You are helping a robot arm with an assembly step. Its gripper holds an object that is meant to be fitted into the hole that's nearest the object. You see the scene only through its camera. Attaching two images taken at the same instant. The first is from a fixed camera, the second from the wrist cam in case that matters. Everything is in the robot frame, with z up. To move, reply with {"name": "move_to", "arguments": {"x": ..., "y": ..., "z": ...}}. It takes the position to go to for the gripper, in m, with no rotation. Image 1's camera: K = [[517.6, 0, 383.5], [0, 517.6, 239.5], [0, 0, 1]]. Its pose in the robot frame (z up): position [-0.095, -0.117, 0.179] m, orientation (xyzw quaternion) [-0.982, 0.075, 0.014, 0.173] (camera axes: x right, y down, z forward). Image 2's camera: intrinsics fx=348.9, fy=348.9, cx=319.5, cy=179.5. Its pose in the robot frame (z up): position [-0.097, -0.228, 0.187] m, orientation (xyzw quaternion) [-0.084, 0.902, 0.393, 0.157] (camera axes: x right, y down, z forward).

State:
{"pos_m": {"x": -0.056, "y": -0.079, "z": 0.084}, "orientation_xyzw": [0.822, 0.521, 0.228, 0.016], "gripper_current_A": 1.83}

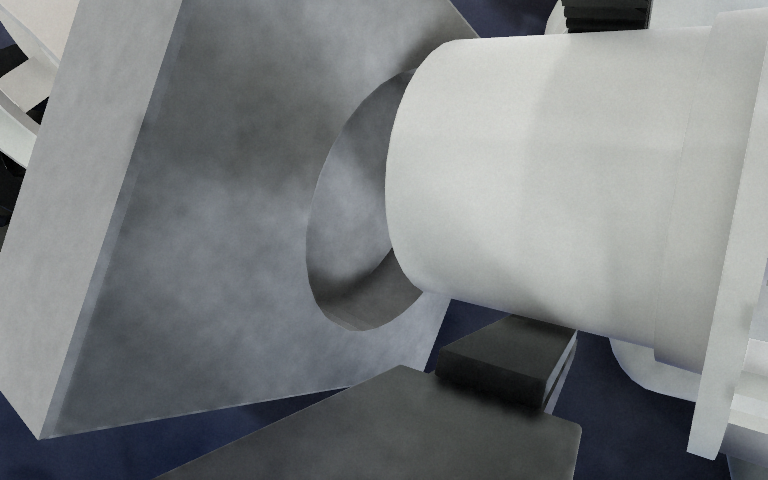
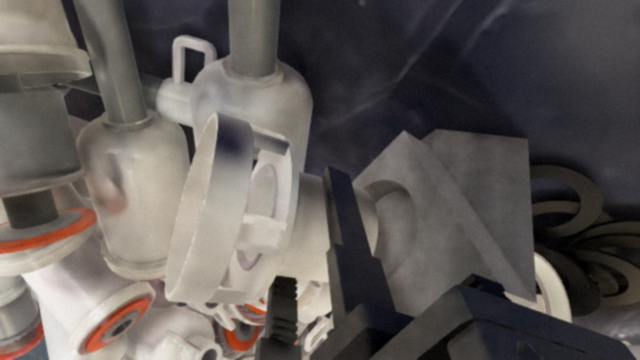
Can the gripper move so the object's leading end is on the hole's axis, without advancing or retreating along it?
{"name": "move_to", "arguments": {"x": -0.062, "y": -0.088, "z": 0.082}}

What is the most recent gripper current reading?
1.83 A

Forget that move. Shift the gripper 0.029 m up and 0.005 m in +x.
{"name": "move_to", "arguments": {"x": -0.051, "y": -0.079, "z": 0.113}}
